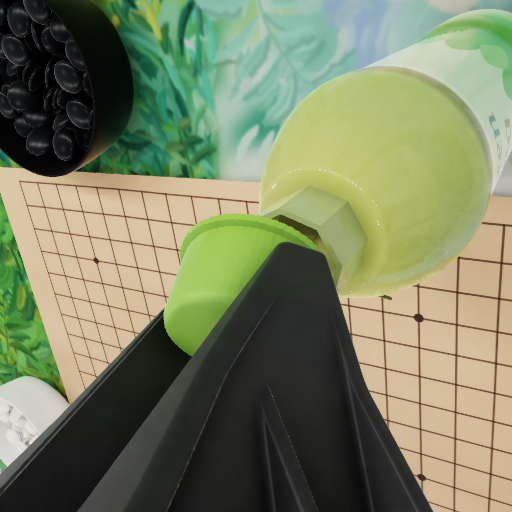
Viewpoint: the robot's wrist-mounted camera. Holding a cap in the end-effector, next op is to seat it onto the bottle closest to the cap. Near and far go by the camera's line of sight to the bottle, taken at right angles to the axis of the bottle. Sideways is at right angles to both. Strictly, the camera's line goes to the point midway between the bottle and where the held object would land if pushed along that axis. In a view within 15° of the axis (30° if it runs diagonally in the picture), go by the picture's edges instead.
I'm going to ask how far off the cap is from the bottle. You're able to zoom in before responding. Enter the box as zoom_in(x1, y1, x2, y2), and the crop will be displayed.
zoom_in(90, 160, 380, 450)
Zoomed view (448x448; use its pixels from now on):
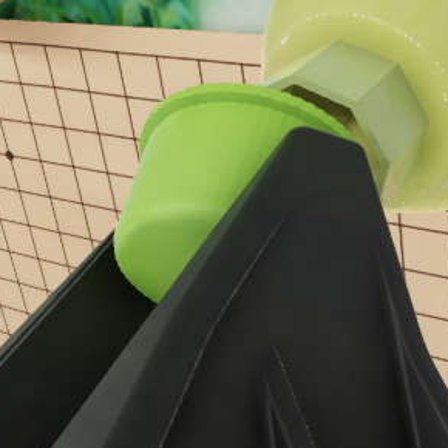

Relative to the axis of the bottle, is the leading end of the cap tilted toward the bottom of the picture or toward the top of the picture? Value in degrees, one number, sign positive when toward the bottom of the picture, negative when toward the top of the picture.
-27

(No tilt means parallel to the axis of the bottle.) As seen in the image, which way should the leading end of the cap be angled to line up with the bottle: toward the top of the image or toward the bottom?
bottom
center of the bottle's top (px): (307, 158)
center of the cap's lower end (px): (254, 163)
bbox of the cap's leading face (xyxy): [142, 82, 370, 231]
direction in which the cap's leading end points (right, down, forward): [0.21, -0.76, 0.61]
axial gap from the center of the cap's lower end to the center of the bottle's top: 9.9 mm
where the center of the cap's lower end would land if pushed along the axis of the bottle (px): (288, 134)
